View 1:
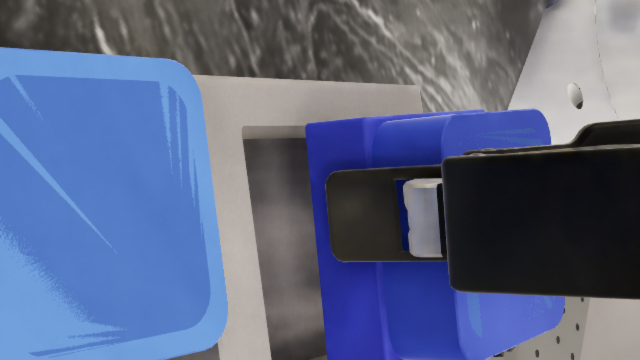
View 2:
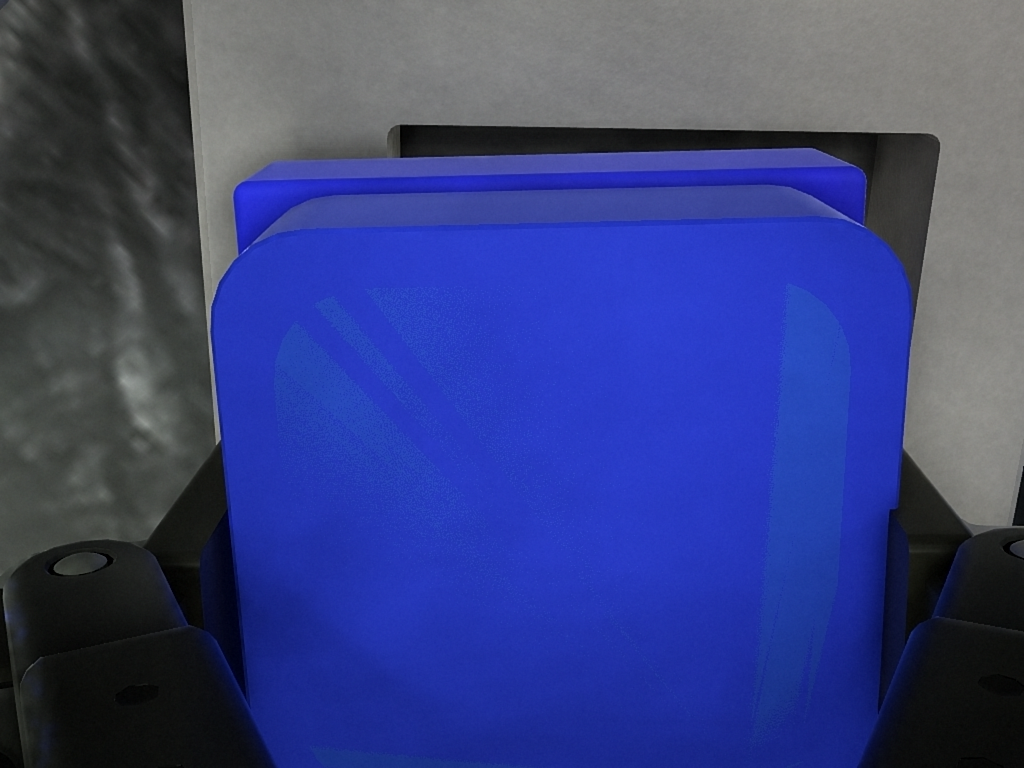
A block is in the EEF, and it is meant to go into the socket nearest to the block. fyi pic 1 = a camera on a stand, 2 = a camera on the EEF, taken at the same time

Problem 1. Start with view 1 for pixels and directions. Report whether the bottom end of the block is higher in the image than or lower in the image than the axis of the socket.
Higher
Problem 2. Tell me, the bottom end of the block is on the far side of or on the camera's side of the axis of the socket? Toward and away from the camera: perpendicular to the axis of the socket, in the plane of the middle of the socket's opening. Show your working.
View 1: leading end at (384, 232), socket at (335, 243)
View 2: leading end at (547, 418), socket at (649, 388)
Let g be the gap along the axis, d the offset away from view 1's camera, and s the offset downward in view 1
s ≈ -1.4 mm
In view 1 it looks 13.7 mm out along the axis: 0.8 g + 0.6 d = 13.7
In view 2 it looks -12.7 mm across the axis (right is positive): -0.93 d + 0.37 s = -12.7
Solving: g = 7.3 mm, d = 13.1 mm
Answer: Far side
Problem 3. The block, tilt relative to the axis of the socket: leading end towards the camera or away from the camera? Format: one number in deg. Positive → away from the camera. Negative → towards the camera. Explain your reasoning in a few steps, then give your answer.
Leading end at (384, 232)
10 mm back along its center line: (414, 231)
If it were straight, that would be at (414, 228)
The difference has a component of 0.3 px away from the camera
At about 2.0 px/mm, that's 0.3 / 2.0 = 0.2 mm
Its rear end leans asin(0.2 / 10) = 1° that way, so its leading end points towards the camera
Answer: -1
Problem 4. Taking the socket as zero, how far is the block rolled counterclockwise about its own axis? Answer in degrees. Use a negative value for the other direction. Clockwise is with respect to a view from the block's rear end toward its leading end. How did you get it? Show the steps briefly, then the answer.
Across its leading end, its midline runs from (373, 118) to (394, 345)
Matched to the socket, that would run from (375, 118) to (392, 346)
So it's rolled about 2° counterclockwise
Answer: +2
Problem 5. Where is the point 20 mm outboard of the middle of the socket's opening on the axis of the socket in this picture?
(396, 236)
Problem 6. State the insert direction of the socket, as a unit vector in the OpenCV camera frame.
[-0.79, 0.14, 0.60]
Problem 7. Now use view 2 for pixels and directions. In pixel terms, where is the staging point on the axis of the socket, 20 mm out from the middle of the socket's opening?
(672, 454)
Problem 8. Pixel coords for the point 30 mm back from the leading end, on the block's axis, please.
(559, 517)
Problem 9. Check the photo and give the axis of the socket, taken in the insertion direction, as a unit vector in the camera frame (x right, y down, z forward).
[-0.02, -0.37, 0.93]
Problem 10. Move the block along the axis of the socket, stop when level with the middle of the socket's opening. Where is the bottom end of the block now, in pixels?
(544, 396)
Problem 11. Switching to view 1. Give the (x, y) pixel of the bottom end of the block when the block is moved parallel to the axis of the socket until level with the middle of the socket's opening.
(362, 235)
